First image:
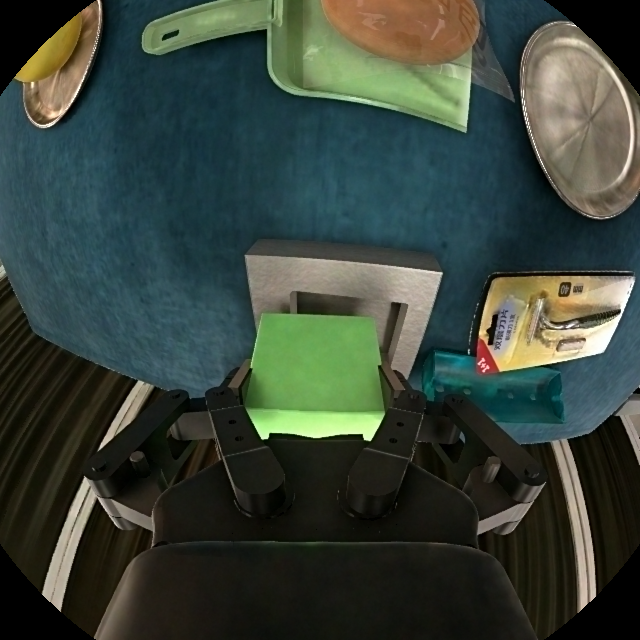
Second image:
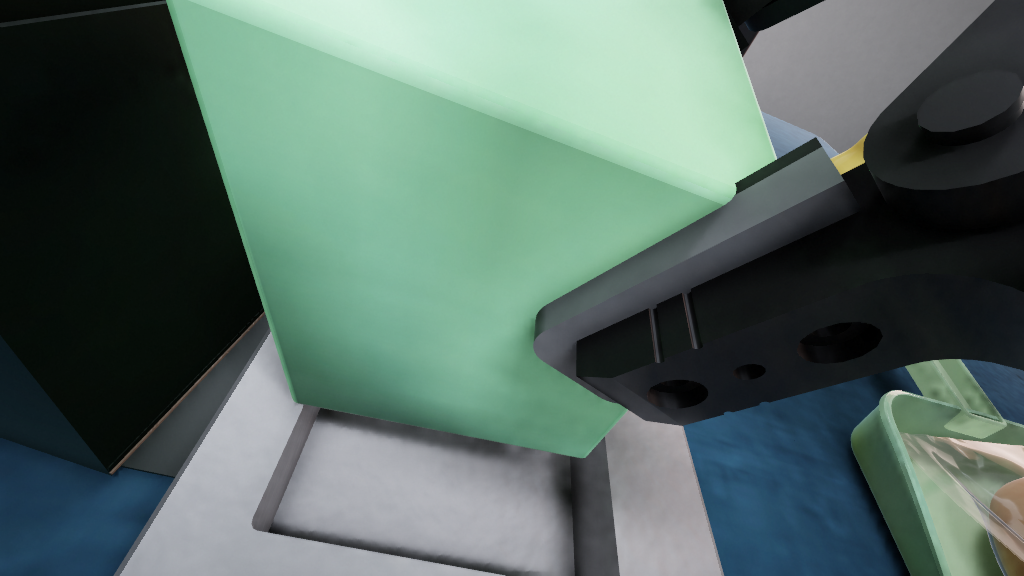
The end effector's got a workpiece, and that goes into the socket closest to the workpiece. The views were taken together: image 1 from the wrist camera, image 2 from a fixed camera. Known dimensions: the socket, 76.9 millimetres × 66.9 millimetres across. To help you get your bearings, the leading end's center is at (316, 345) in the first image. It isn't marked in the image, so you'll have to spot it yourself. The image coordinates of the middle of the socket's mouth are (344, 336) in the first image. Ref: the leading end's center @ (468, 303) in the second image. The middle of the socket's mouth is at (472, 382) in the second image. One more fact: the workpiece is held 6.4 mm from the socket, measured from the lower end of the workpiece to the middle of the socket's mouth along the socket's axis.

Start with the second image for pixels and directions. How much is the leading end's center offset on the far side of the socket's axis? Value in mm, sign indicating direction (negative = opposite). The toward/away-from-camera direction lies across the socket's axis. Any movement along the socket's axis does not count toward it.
17.6

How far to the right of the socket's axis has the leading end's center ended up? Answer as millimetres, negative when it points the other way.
-8.6

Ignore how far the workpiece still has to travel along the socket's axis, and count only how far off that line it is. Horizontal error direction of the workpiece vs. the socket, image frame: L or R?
L

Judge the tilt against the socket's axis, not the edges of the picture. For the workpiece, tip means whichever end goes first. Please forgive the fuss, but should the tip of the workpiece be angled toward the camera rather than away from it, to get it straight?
Yes

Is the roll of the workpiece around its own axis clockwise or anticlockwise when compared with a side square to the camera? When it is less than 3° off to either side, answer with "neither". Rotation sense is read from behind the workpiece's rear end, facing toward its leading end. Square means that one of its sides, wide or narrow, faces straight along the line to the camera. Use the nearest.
neither

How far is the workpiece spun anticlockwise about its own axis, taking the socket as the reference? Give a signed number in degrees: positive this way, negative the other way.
-1
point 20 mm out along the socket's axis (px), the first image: (342, 356)
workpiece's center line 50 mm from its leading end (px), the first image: (312, 409)
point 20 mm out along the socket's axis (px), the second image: (499, 327)
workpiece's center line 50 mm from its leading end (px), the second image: (511, 120)
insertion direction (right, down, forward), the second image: [-0.32, 0.71, 0.63]
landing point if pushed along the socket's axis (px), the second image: (461, 320)
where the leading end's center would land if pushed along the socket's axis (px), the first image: (318, 338)
